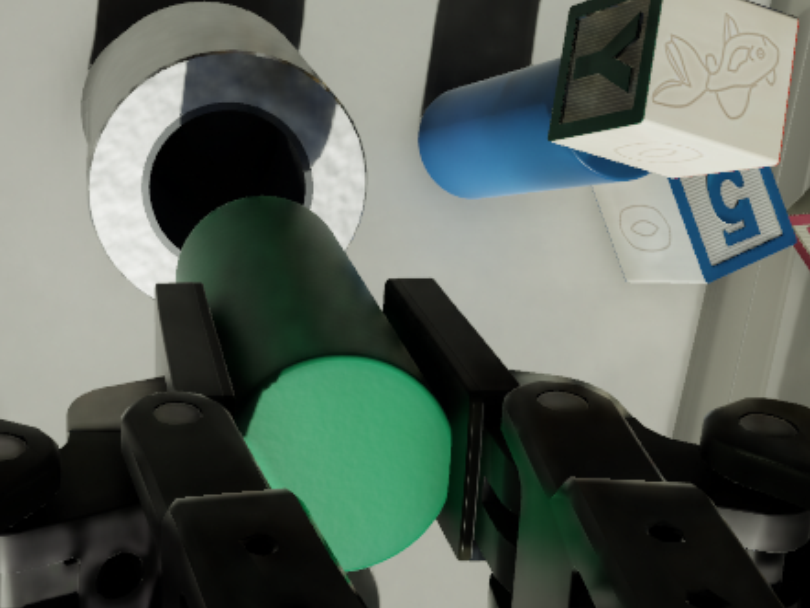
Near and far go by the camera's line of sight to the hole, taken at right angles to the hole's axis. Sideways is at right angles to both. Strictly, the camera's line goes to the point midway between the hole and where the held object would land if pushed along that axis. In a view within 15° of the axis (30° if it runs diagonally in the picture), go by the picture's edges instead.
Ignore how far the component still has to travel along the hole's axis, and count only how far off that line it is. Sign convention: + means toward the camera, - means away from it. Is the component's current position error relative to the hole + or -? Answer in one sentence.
The error is -.
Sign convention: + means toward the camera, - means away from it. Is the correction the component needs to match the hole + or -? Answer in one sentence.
The correction is +.
